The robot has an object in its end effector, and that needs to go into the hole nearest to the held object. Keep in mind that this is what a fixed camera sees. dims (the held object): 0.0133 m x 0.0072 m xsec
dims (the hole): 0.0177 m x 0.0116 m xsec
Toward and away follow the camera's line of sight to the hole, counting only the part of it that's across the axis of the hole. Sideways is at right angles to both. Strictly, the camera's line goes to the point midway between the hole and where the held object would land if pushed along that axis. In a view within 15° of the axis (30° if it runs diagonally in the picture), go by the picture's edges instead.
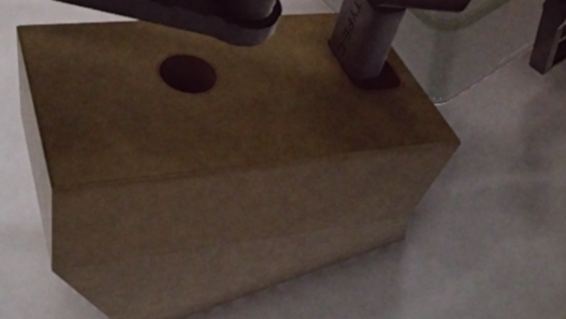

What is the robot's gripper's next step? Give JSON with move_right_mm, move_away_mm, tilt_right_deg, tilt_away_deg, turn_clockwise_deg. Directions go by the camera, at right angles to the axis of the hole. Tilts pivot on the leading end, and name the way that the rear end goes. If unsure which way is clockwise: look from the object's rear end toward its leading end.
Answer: {"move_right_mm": 2.2, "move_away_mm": 2.3, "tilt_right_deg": 4, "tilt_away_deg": 3, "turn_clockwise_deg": 0}

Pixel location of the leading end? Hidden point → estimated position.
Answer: (353, 57)

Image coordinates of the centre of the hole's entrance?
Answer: (363, 61)

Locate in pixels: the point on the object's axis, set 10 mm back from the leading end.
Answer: (368, 18)

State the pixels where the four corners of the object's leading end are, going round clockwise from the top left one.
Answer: (325, 40), (355, 36), (383, 76), (351, 81)

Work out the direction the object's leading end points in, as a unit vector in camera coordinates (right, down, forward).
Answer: [-0.07, 0.59, 0.80]

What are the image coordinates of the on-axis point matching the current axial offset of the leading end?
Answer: (366, 56)

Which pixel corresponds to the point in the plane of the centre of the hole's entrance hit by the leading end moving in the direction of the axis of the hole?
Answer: (351, 63)

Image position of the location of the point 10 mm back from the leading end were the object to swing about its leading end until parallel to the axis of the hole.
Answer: (372, 17)
